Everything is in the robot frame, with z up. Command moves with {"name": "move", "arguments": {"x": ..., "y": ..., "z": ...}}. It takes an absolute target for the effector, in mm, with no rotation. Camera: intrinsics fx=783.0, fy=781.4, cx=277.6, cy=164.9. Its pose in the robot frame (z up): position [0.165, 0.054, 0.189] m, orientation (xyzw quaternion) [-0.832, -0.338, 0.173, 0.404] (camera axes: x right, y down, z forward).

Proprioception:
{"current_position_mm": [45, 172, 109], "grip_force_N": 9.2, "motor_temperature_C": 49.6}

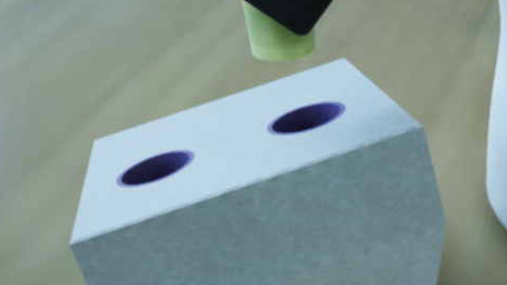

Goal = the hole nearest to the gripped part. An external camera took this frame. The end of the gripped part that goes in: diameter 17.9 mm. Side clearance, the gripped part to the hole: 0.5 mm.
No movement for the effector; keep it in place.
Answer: {"name": "move", "arguments": {"x": 45, "y": 172, "z": 109}}

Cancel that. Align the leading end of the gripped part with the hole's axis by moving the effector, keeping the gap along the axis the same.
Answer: {"name": "move", "arguments": {"x": 37, "y": 180, "z": 106}}

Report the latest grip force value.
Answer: 9.2 N
